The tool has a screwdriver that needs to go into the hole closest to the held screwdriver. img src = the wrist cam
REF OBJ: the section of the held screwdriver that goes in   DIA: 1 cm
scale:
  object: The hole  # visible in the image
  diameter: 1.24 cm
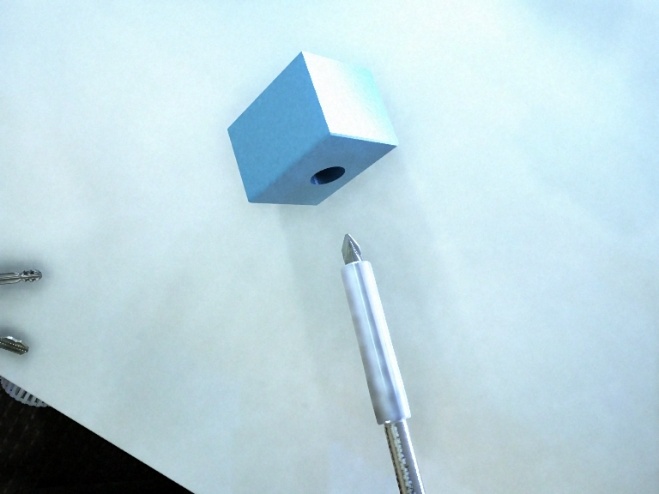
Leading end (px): [346, 234]
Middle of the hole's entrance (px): [327, 175]
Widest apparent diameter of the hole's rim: 37 px
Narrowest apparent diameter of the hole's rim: 14 px
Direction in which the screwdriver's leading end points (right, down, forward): [-0.22, -0.92, 0.31]
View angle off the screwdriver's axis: 71°
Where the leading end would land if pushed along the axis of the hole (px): [326, 173]
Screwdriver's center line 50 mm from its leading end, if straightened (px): [398, 384]
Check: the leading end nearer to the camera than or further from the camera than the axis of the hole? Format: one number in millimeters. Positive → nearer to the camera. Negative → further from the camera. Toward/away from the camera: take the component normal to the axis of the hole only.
2.1
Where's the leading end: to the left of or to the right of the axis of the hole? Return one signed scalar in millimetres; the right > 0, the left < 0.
-0.2
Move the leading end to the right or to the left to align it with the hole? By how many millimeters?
Right, 0.2 mm
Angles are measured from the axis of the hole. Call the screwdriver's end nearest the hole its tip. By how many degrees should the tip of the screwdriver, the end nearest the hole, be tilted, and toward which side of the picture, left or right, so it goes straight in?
4° to the left
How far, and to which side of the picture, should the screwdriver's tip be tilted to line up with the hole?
4° to the left
